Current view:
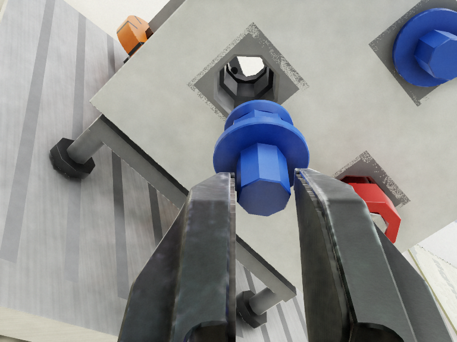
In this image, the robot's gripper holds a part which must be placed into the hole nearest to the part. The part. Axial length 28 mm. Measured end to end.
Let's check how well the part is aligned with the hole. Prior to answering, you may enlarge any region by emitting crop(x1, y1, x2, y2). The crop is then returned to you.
crop(110, 40, 370, 300)
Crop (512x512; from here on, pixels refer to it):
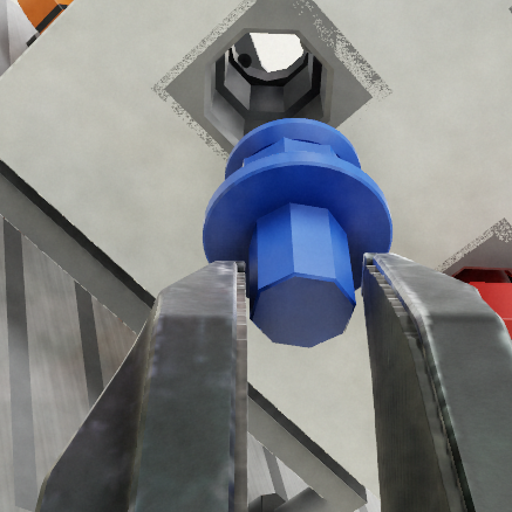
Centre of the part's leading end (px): [291, 167]
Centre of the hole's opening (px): [269, 92]
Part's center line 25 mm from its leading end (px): [301, 294]
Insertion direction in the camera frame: [0.04, -0.46, 0.89]
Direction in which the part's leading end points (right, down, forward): [0.01, -0.65, 0.76]
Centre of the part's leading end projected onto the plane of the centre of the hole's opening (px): [288, 102]
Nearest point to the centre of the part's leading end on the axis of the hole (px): [268, 156]
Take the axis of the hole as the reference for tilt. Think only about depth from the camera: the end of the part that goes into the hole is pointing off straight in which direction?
Toward the camera
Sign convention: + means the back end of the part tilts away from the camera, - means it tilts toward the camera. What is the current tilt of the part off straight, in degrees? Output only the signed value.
+13
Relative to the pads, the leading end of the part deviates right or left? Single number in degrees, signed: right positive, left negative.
0
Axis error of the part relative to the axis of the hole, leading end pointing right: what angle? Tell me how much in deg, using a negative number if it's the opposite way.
-1
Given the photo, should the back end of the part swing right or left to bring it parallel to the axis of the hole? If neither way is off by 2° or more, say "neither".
neither
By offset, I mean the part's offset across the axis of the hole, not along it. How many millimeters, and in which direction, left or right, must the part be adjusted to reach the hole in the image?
3.2 mm, left
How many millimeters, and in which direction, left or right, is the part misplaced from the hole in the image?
3.2 mm, right
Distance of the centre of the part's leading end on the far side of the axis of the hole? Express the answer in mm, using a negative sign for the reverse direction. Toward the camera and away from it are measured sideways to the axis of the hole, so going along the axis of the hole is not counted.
1.7
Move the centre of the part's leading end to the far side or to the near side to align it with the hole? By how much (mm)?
Near side, 1.7 mm
